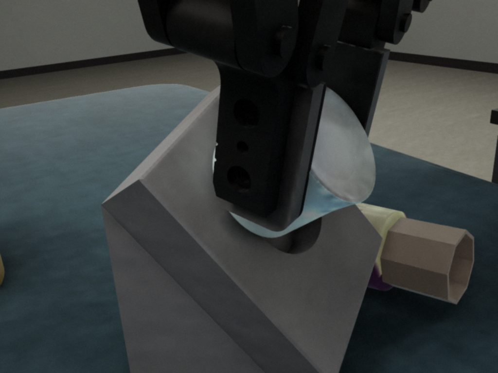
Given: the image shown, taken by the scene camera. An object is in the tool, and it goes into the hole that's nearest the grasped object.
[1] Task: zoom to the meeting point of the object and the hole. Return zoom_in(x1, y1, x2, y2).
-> zoom_in(120, 110, 350, 340)
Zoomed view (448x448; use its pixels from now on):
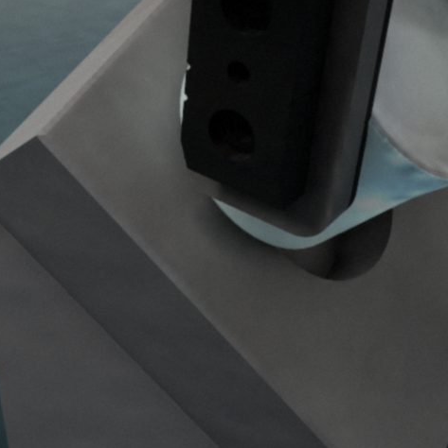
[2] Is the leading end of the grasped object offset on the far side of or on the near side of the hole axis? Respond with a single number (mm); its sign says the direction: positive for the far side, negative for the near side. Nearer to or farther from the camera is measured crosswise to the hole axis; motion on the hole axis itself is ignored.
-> -8.0
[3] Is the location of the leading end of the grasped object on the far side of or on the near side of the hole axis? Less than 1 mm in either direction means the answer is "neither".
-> near side
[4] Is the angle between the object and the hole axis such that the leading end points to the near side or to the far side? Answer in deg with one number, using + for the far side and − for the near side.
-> -1
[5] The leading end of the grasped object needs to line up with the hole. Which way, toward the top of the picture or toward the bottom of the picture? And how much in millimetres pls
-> down, 7.3 mm
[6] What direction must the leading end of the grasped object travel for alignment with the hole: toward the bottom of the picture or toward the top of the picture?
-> down
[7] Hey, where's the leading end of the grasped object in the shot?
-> [267, 141]
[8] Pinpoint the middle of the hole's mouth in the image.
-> [316, 169]
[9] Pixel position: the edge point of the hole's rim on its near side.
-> [247, 205]
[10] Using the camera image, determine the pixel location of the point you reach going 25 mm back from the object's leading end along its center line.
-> [392, 74]
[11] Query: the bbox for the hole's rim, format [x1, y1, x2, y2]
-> [230, 65, 392, 280]
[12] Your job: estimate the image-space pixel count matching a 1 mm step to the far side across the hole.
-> 4.0
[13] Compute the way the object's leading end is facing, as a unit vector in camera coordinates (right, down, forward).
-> [-0.67, 0.36, 0.66]
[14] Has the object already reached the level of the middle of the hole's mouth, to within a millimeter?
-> yes
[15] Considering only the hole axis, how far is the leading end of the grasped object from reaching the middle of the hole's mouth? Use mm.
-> 0.3 mm
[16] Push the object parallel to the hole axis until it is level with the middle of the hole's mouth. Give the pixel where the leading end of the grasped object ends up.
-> [266, 141]
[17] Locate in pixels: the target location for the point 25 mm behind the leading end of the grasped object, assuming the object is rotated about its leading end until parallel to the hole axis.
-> [392, 76]
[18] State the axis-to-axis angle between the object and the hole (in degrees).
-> 1°
